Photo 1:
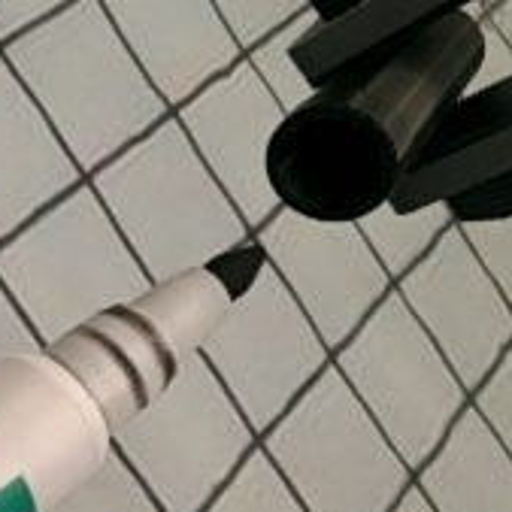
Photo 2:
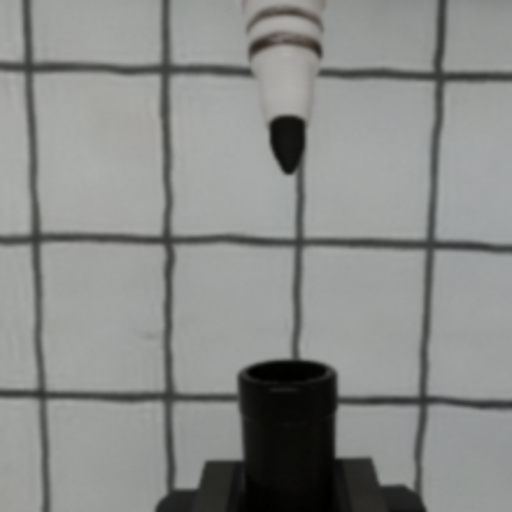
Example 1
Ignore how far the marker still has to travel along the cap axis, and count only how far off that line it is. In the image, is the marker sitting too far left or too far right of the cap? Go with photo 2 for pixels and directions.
Right

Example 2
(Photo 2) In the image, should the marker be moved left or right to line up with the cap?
Left

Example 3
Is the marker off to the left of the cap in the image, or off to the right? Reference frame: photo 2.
It's off to the right.

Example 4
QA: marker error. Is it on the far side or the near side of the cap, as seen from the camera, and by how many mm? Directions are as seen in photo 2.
Near side, 5 mm

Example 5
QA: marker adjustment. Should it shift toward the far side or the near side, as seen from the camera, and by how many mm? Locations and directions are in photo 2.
Far side, 5 mm

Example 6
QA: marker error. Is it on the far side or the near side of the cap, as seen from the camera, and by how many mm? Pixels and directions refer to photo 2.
Near side, 5 mm

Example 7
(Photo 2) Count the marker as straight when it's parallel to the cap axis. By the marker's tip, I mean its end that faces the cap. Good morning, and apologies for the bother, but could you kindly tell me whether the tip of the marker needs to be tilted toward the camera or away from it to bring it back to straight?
Away

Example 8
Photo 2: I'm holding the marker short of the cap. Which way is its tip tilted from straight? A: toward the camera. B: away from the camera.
A

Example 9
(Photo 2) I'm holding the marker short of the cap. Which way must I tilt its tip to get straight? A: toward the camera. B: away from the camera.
B
